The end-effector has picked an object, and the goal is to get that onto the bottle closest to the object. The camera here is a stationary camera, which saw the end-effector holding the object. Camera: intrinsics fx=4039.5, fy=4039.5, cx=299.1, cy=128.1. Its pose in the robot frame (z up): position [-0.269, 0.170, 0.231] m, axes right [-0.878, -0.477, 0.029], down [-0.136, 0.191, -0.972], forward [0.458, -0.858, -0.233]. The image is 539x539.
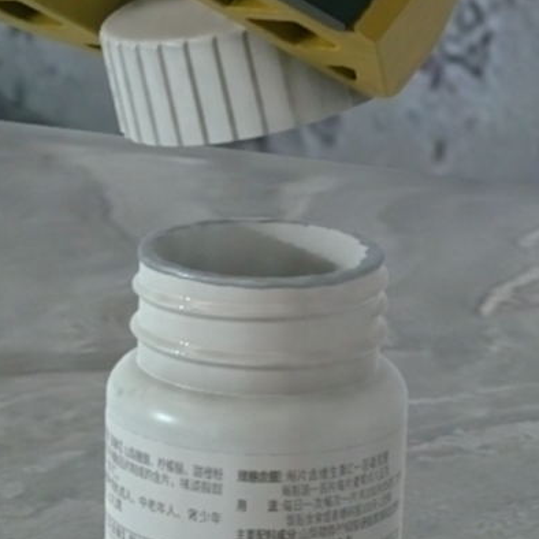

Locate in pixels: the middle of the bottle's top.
(261, 247)

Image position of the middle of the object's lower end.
(263, 97)

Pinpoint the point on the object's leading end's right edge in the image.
(407, 67)

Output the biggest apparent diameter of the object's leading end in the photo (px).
291 px

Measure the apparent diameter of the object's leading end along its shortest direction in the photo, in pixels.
72 px

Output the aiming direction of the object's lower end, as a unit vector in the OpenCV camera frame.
[0.22, 0.94, 0.25]

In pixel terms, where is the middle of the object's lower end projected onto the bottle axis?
(265, 97)

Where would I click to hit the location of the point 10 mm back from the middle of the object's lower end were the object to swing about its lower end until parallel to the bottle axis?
(265, 28)

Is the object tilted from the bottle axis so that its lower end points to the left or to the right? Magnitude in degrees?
right, 14°

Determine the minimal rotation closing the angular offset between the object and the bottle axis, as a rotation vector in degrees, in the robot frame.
[8, -12, 0]

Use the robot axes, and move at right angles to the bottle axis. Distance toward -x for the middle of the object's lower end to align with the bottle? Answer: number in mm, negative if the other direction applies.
+0.2

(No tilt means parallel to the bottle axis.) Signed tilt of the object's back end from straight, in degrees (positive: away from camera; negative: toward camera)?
-2°

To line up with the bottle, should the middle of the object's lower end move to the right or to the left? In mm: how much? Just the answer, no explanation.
right, 0.2 mm
